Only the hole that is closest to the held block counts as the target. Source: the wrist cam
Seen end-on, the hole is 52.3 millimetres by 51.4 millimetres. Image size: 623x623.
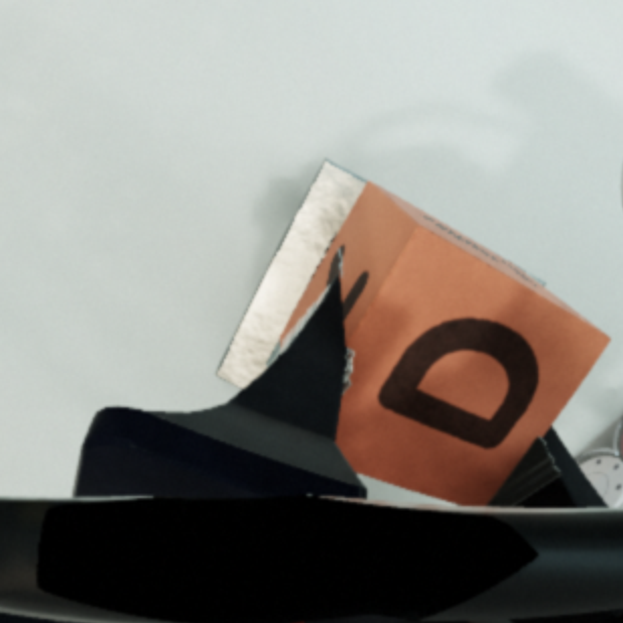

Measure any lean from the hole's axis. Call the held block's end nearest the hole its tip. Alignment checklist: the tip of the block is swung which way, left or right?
left

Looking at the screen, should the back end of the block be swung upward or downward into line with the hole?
upward

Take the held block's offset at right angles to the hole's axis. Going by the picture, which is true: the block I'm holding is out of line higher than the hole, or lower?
higher

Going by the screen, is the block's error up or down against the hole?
The error is up on the screen.

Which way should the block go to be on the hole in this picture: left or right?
left

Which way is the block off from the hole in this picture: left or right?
right
